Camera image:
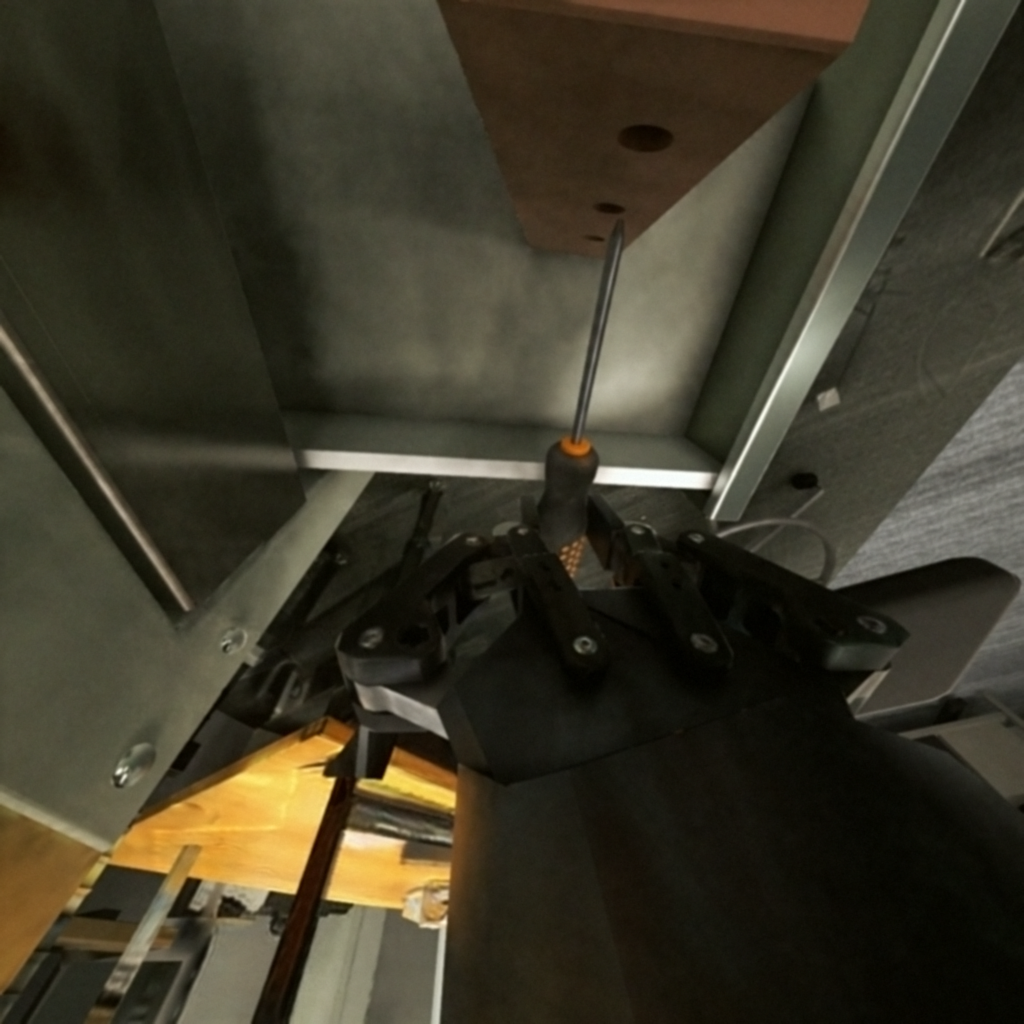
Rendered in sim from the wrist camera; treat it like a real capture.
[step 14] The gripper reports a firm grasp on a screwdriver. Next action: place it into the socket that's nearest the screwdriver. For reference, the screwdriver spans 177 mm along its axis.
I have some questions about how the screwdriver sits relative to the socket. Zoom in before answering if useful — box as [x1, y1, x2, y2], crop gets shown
[530, 170, 720, 360]
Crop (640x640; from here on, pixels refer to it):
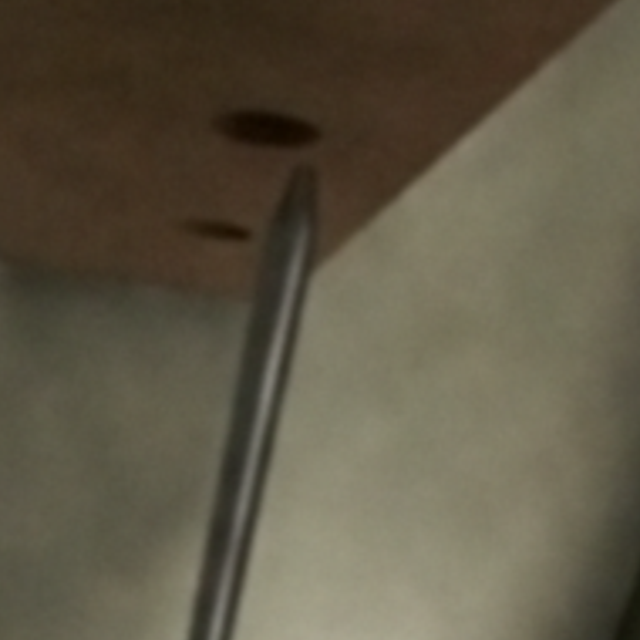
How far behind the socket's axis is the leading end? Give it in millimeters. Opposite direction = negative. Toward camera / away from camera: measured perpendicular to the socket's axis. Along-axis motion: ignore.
-2.7
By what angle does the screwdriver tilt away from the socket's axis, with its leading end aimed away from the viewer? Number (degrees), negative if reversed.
-11
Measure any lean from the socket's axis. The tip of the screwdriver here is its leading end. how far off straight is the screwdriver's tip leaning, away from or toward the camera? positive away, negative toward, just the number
-11°
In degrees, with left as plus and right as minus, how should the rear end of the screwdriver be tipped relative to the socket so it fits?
+3°
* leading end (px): [305, 164]
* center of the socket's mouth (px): [265, 130]
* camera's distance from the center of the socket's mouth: 12.7 cm
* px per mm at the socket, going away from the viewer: 3.5
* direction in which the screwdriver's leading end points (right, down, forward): [0.05, -0.73, -0.68]
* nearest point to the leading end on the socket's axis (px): [257, 166]
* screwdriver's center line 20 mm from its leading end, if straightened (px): [237, 453]
